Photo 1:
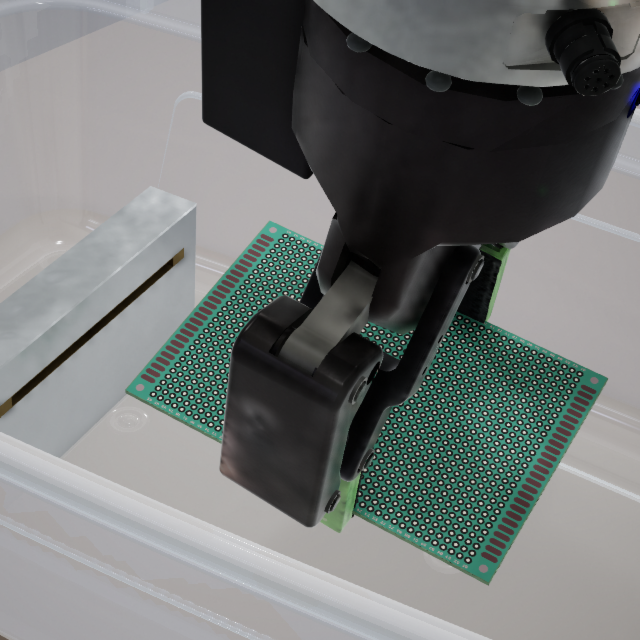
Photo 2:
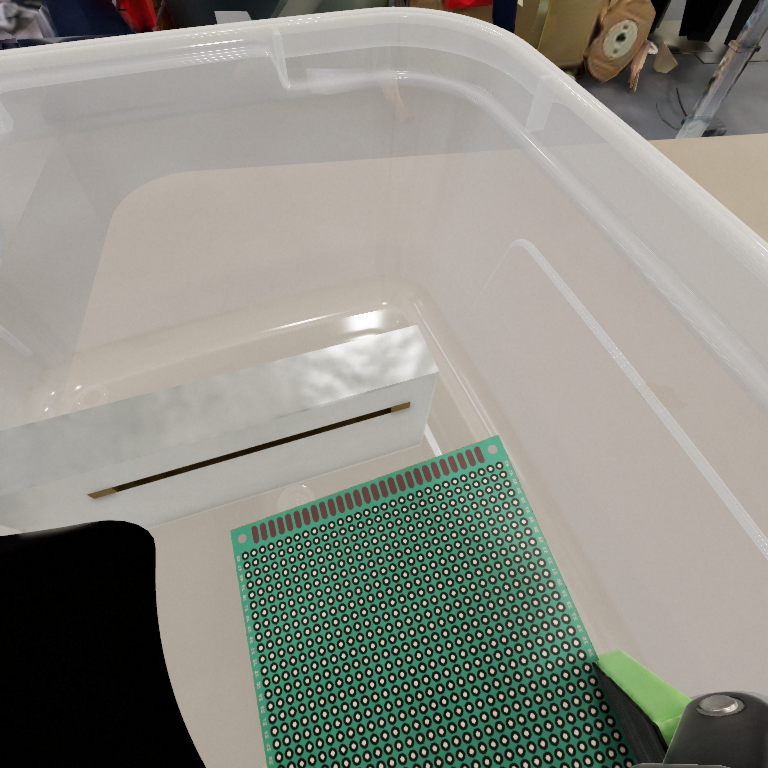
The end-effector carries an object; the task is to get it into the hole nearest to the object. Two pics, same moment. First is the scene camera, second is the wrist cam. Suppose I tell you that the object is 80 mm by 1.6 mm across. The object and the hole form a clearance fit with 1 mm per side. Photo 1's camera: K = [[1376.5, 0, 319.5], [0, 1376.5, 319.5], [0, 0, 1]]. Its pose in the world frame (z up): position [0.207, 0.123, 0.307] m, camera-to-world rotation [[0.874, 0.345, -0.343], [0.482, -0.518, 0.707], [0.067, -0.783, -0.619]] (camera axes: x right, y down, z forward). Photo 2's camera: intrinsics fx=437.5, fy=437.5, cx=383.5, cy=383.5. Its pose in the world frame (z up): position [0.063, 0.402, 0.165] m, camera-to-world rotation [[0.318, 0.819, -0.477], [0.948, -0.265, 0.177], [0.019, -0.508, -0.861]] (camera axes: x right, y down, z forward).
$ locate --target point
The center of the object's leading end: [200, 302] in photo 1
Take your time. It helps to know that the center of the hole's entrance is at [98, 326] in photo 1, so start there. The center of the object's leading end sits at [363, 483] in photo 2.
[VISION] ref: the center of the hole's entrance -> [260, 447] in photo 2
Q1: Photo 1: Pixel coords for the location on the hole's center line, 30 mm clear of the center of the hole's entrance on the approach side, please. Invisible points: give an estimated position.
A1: [180, 362]

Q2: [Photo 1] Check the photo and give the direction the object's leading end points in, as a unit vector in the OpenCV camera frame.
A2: [-0.86, -0.42, 0.30]

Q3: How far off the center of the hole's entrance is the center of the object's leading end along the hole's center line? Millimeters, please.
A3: 20.5 mm

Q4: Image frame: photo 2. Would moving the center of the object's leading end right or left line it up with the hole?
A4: Left

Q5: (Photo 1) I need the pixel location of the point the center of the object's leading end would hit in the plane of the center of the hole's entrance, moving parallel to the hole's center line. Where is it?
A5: [146, 280]

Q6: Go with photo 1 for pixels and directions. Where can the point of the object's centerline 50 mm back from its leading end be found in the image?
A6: [339, 371]

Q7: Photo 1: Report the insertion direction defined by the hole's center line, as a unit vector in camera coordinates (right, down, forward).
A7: [-0.87, -0.35, 0.34]

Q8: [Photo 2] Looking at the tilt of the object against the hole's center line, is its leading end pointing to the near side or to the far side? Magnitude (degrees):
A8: Near side, 5°

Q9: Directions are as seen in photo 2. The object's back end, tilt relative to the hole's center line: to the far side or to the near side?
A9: Far side

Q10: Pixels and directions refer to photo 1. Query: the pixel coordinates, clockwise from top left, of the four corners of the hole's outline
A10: [11, 397], [173, 257], [173, 266], [12, 406]

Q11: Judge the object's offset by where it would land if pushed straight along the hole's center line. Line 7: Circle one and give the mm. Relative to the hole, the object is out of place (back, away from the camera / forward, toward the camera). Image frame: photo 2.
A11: Forward, toward the camera, 2.7 mm

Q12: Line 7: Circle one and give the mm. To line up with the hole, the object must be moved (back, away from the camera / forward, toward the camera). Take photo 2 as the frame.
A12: Back, away from the camera, 2.7 mm

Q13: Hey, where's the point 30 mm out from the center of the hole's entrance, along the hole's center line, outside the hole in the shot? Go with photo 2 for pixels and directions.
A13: [281, 548]

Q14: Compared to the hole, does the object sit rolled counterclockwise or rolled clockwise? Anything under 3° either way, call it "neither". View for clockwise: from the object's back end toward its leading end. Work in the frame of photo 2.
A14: Counterclockwise

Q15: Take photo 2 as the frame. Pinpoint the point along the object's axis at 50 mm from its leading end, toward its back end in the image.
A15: [423, 687]

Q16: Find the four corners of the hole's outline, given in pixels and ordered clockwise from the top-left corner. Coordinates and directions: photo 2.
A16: [111, 487], [391, 407], [391, 412], [117, 491]

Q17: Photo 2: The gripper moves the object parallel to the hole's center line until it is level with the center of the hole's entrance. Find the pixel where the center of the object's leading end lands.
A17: [343, 420]

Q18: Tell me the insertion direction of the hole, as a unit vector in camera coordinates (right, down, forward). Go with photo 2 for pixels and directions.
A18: [-0.32, -0.82, 0.48]

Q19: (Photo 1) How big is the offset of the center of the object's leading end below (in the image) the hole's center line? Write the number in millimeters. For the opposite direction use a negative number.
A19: -19.1

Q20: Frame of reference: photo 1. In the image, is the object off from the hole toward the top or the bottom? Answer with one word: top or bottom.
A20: top

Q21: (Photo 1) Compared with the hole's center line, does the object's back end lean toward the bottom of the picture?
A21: Yes
